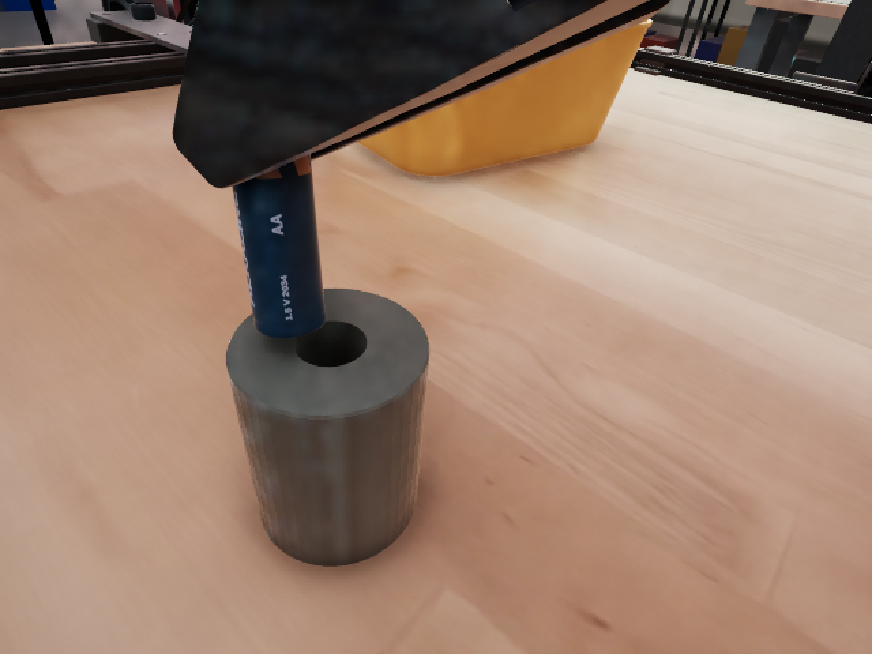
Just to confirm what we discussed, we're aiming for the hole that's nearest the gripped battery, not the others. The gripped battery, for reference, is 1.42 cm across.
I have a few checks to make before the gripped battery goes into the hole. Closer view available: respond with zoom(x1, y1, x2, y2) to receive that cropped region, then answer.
zoom(120, 160, 400, 440)
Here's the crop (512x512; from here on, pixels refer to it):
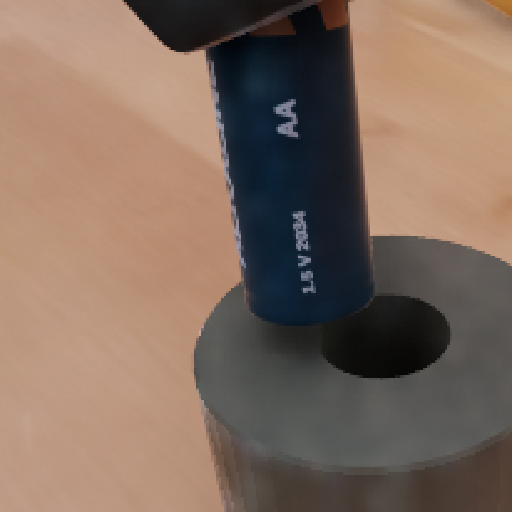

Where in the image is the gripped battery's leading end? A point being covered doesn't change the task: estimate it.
[312, 299]

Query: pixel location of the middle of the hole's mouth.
[384, 334]

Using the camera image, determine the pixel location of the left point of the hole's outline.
[317, 340]

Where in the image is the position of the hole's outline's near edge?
[390, 378]

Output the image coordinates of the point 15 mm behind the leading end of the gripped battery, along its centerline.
[295, 171]

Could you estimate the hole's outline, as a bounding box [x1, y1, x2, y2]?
[317, 294, 450, 378]

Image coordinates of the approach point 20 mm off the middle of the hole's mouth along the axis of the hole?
[375, 182]

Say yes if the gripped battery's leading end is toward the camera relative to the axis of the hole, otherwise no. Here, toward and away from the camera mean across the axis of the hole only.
no

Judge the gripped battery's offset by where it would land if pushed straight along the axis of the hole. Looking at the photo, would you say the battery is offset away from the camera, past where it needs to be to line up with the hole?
Yes

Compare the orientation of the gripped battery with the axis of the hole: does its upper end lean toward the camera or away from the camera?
away

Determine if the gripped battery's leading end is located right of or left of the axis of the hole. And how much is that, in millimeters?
left, 8 mm

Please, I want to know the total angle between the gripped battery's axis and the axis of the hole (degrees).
12°
